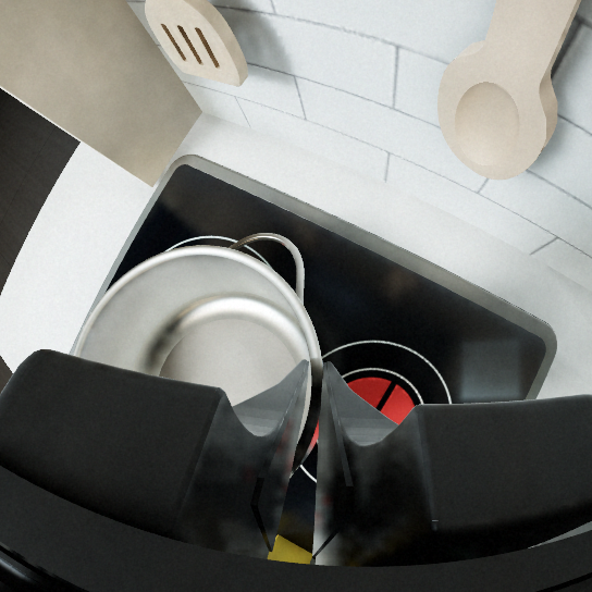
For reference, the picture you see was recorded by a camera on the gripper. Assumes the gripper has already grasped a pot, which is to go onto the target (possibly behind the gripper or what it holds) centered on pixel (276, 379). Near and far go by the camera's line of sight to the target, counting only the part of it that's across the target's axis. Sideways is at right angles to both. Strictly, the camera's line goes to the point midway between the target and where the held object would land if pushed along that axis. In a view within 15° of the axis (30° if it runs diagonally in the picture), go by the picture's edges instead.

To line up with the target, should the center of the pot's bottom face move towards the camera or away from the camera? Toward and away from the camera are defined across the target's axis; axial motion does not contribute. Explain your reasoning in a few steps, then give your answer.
Leading end at (222, 394), target at (276, 379)
Gap along the axis ≈ 19.0 mm
Pushed straight on, it lands at (235, 390)
Its miss has a component of 41.9 px away from the camera
Scale that way ≈ 1.68 px/mm
Offset = 41.9 / 1.68 = 24.9 mm
=> Towards
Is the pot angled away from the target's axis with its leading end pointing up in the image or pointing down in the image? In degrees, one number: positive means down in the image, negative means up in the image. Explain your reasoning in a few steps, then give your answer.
Leading end at (222, 394)
50 mm back along its center line: (172, 379)
If it were straight, that would be at (176, 409)
The difference has a component of 30.1 px up in the image
At about 2.46 px/mm, that's 30.1 / 2.46 = 12.2 mm
Its rear end leans asin(12.2 / 50) = 14° that way, so its leading end points down in the image
=> 14
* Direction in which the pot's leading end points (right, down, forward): [0.29, 0.48, 0.83]
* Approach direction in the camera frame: [0.24, 0.26, 0.94]
